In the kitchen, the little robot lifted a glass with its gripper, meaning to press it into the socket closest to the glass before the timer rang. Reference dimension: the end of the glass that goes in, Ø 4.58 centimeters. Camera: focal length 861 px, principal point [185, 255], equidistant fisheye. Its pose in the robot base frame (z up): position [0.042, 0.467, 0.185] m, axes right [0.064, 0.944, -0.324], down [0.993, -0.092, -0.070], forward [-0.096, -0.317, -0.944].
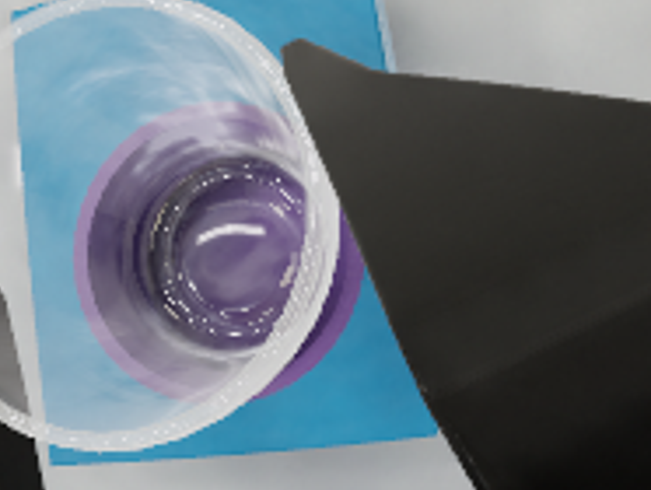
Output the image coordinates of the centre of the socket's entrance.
[211, 251]
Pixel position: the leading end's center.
[234, 254]
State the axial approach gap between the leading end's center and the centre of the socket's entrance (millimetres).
3.0 mm
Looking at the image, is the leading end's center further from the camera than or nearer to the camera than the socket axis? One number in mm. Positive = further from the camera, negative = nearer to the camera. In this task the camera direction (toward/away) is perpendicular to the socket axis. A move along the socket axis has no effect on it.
-5.1
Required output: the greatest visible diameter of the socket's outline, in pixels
273 px
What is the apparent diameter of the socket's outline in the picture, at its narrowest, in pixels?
258 px
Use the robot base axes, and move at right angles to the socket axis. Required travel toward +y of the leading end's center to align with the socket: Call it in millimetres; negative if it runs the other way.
-5.0
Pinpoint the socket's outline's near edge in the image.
[343, 286]
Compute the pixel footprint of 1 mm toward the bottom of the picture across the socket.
5.6
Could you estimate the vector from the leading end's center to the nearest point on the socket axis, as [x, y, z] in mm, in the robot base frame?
[-1.2, -5.0, 0.0]
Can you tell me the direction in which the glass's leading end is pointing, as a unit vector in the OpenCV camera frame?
[0.33, 0.08, 0.94]
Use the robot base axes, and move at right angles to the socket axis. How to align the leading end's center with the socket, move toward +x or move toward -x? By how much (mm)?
-x, 1.2 mm
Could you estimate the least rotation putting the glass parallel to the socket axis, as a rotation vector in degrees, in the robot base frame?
[0, 1, 0]
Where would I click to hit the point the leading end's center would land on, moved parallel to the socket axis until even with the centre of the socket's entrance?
[239, 255]
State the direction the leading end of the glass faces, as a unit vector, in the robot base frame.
[0.01, 0.00, -1.00]
